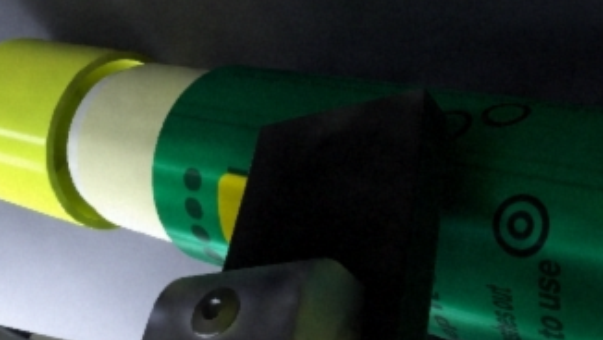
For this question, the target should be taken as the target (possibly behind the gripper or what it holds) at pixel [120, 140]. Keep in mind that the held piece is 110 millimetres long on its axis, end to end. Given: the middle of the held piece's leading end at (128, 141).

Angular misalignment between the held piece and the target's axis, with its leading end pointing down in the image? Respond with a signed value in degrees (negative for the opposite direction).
0

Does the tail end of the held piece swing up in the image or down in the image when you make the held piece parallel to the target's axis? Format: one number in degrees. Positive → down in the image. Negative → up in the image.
0

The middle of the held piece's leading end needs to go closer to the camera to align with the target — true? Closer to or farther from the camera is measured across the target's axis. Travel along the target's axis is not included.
No

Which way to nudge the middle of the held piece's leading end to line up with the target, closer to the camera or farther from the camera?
Farther

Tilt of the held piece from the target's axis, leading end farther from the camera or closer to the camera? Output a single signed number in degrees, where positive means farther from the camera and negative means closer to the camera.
5

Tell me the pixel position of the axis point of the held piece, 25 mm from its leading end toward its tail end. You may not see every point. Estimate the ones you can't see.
(230, 163)

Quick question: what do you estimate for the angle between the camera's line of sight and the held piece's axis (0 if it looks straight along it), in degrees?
38

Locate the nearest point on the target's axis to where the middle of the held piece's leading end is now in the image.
(135, 144)

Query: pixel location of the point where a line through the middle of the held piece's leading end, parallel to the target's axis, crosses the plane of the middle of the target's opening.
(113, 138)
